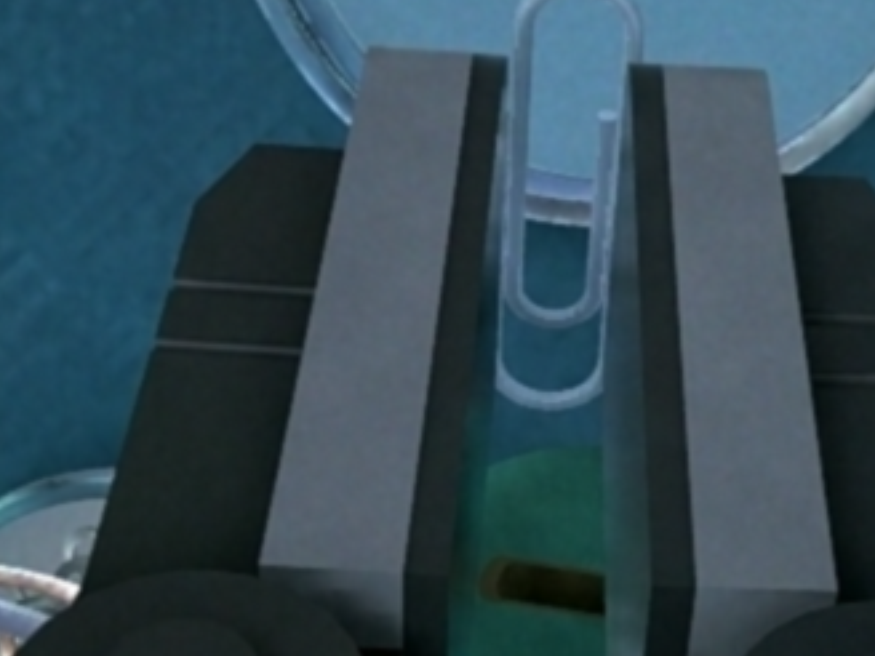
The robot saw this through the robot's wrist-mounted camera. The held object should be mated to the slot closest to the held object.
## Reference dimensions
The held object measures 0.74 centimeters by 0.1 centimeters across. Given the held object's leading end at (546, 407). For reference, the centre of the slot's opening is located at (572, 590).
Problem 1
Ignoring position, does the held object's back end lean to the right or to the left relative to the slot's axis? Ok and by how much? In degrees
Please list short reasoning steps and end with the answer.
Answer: Leading end at (546, 407)
20 mm back along its center line: (564, 111)
If it were straight, that would be at (505, 139)
The difference has a component of 62.4 px to the right
At about 20.13 px/mm, that's 62.4 / 20.13 = 3.1 mm
Its back end leans asin(3.1 / 20) = 9° that way, so its leading end points to the left
Answer: 9 deg right
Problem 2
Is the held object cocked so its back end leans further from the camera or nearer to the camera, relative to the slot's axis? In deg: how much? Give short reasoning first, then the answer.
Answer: If it were straight, the held object would be seen about 42° from end-on
It's seen about 48° from end-on
Its back end leans 48 - 42 = 6° further from the camera, so its leading end points nearer to the camera
Answer: 6 deg further
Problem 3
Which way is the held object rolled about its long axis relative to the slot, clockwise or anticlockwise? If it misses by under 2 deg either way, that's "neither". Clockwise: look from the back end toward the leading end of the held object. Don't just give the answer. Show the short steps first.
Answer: Across its leading end, its midline runs from (494, 404) to (598, 410)
Matched to the slot, that would run from (496, 396) to (597, 418)
So it's rolled about 13° anticlockwise
Answer: anticlockwise
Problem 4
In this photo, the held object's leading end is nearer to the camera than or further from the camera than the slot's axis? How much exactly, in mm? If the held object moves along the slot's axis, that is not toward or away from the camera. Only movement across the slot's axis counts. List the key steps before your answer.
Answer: Leading end at (546, 407), slot at (572, 590)
Gap along the axis ≈ 11.8 mm
Pushed straight in, it lands at (566, 535)
Its miss has a component of 55.1 px further from the camera
Scale that way ≈ 13.25 px/mm
Offset = 55.1 / 13.25 = 4.2 mm
Answer: 4.2 mm further
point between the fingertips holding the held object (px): (556, 293)
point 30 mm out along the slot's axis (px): (515, 222)
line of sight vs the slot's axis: 37 deg
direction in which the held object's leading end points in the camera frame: [-0.07, 0.75, 0.65]
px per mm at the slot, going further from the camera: 13.6
